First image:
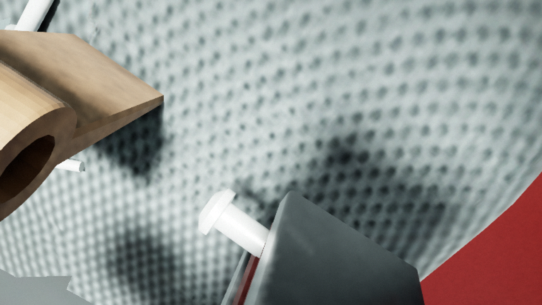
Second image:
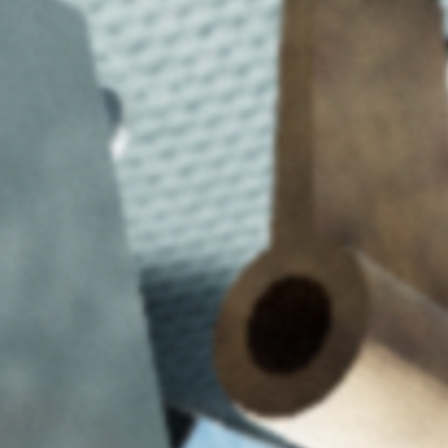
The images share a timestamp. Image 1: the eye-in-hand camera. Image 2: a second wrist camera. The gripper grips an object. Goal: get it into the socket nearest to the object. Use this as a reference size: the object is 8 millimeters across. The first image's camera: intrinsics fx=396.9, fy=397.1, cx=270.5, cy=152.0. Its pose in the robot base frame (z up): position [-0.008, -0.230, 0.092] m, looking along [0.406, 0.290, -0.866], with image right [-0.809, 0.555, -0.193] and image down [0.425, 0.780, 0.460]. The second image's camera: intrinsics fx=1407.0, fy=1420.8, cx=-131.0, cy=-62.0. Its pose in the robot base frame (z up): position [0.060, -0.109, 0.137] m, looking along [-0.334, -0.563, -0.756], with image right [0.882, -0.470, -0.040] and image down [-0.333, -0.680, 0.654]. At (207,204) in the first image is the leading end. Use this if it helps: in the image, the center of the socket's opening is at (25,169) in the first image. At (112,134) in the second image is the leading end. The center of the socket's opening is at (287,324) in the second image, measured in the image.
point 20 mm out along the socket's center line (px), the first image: (162,254)
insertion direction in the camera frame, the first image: [-0.82, -0.56, -0.11]
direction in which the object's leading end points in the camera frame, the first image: [-0.82, -0.58, 0.02]
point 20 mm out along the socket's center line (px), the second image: (145,237)
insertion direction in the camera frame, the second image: [0.77, 0.50, 0.39]
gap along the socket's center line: 21.8 mm
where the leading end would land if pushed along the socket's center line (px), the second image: (258,228)
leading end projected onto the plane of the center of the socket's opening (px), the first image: (85,124)

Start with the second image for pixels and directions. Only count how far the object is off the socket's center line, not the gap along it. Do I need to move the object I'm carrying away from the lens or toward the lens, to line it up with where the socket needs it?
I need to move it toward the lens.

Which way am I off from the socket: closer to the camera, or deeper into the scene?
Deeper into the scene.

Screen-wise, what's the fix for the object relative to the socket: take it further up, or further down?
Take it further down on the screen.

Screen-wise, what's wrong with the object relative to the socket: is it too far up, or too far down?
It's too far up on the screen.

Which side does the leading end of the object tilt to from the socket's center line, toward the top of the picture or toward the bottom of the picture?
up

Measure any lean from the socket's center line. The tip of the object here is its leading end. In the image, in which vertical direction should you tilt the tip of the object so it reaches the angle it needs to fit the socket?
Down

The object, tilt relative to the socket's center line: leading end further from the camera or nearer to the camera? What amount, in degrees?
further, 4 degrees

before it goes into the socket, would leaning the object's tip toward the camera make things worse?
no

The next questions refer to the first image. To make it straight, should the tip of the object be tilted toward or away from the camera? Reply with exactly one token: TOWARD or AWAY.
TOWARD

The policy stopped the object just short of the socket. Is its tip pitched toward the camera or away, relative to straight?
Its tip is pitched away from the camera.

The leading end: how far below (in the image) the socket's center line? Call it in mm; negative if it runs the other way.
-9.1
